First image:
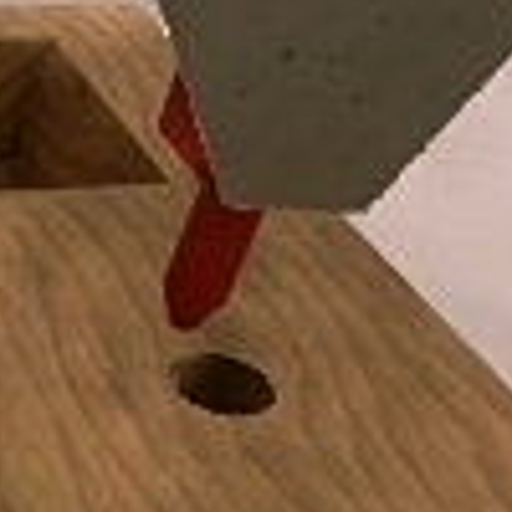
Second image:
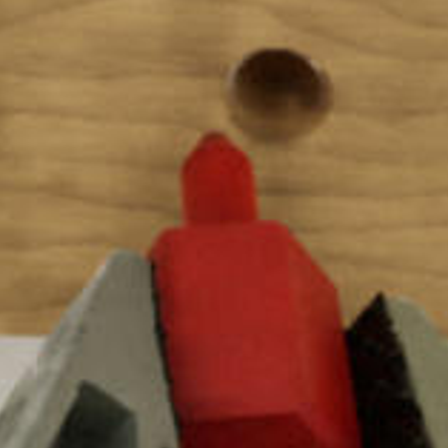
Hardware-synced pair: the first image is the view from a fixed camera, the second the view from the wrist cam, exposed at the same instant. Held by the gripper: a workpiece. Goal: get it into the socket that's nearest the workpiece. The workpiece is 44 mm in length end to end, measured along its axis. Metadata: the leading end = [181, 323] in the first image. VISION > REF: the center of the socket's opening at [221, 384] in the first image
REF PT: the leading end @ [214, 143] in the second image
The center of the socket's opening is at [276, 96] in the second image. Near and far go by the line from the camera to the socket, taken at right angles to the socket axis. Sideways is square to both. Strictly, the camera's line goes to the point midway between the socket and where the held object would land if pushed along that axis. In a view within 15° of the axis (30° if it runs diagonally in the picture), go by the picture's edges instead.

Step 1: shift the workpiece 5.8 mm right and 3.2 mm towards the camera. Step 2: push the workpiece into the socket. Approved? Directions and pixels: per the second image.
No. Swing the workpiece's rear end 5.1 degrees left, pivoting on its leading end. Then make that move, and slide it straight in.
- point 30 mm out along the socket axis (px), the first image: [311, 133]
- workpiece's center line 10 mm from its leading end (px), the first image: [211, 250]
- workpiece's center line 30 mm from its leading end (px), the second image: [232, 360]
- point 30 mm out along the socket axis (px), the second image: [272, 305]
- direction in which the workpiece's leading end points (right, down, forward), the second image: [-0.04, -0.47, 0.88]
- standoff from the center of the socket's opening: 3.9 mm
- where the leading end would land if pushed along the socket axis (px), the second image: [216, 119]
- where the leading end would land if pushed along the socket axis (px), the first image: [172, 352]
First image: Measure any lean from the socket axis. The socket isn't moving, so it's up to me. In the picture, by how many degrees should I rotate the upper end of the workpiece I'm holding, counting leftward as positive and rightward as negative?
3.3°
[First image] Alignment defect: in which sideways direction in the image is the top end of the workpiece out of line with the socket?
Right
